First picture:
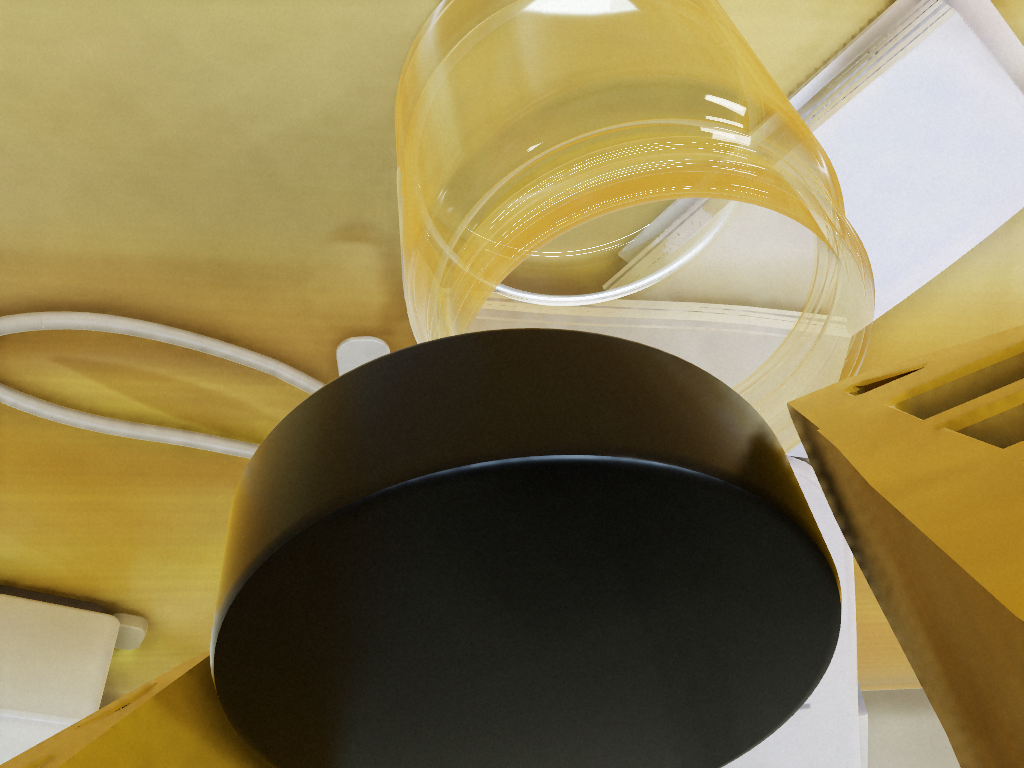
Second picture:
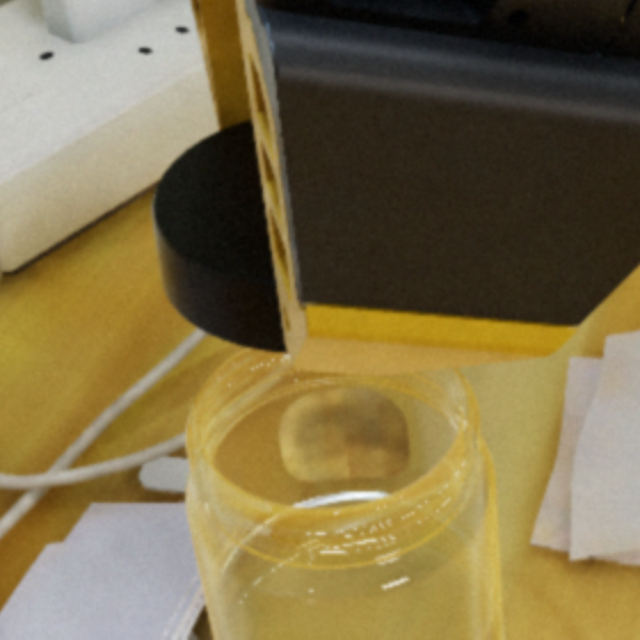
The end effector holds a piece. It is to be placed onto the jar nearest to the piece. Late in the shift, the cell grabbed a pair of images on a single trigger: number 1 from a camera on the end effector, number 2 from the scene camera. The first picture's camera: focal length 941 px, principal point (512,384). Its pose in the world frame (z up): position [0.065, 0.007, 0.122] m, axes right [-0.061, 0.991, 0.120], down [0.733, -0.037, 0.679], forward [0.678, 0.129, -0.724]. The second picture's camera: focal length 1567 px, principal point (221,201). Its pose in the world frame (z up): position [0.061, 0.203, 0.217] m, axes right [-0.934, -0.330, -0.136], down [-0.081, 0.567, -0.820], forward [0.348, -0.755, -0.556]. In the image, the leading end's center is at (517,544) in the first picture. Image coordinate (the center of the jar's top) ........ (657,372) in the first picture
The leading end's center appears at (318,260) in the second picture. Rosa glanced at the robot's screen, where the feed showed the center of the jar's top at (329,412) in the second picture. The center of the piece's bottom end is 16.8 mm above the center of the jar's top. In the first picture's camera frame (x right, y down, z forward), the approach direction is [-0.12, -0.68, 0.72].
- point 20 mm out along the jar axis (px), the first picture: (711,529)
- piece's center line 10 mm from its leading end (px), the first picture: (530,640)
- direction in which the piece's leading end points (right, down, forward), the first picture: [-0.10, -0.65, 0.76]
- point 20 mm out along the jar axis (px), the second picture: (316,311)
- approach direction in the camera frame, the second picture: [0.14, 0.82, 0.56]
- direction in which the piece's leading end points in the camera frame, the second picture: [0.09, 0.83, 0.56]
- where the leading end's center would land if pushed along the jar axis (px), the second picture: (329,343)
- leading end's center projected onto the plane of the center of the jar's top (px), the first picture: (496,411)
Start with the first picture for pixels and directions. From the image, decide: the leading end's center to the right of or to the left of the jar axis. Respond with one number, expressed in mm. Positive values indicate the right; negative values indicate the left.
-16.7
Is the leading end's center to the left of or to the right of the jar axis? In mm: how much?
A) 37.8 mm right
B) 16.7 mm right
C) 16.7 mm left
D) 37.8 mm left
C
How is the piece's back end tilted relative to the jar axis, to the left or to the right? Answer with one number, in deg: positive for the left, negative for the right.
0
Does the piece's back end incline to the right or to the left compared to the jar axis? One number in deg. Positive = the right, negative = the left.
0
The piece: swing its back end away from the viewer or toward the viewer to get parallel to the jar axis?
away
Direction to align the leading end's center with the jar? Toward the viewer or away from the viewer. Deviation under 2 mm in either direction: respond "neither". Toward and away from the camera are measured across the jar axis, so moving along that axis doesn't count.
neither
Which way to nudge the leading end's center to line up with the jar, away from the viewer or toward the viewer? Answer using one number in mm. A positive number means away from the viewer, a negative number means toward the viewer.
0.0
